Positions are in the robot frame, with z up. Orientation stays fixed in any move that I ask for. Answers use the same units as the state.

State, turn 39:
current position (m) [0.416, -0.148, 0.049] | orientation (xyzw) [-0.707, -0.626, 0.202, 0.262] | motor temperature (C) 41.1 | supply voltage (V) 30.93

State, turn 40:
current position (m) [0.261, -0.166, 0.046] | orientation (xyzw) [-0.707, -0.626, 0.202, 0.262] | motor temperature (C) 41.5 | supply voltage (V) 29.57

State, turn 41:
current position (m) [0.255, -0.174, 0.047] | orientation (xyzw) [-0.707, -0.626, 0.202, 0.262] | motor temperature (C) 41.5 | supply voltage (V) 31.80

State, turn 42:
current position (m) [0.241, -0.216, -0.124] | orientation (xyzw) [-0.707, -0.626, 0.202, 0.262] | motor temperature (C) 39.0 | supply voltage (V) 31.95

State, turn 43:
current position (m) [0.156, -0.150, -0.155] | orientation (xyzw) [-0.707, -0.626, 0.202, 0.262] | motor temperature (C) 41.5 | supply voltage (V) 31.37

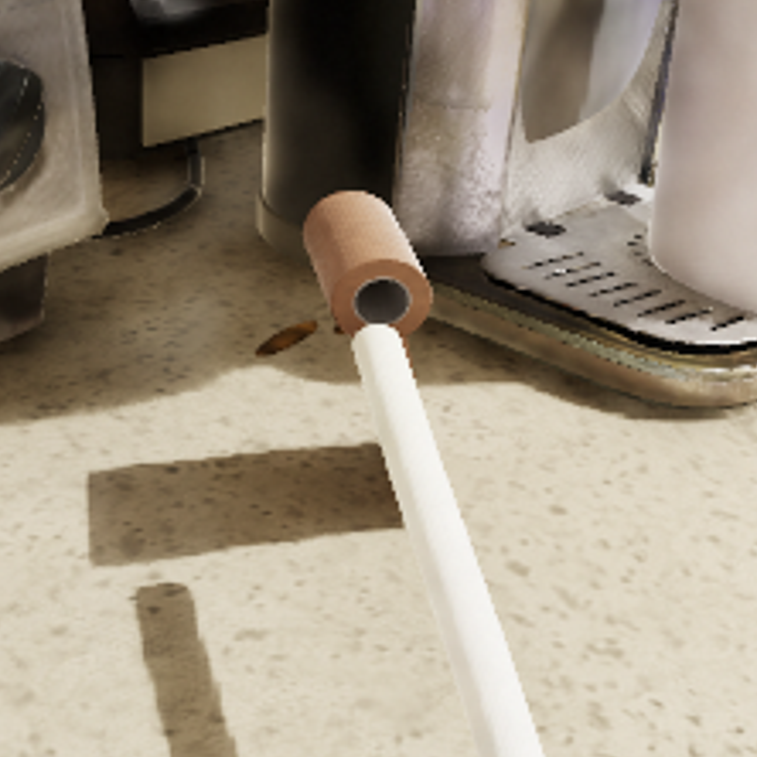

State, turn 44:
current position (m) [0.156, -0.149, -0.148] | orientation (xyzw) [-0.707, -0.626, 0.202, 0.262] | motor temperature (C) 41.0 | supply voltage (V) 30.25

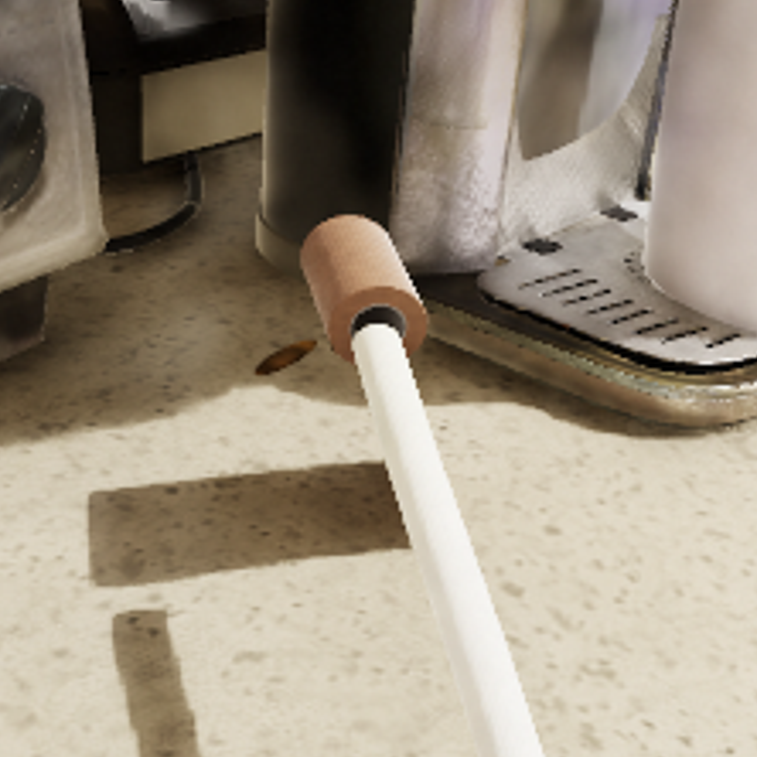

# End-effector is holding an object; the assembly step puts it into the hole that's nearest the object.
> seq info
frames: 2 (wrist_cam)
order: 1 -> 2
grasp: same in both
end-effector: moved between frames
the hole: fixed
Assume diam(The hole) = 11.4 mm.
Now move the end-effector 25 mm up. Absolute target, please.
[0.156, -0.149, -0.123]
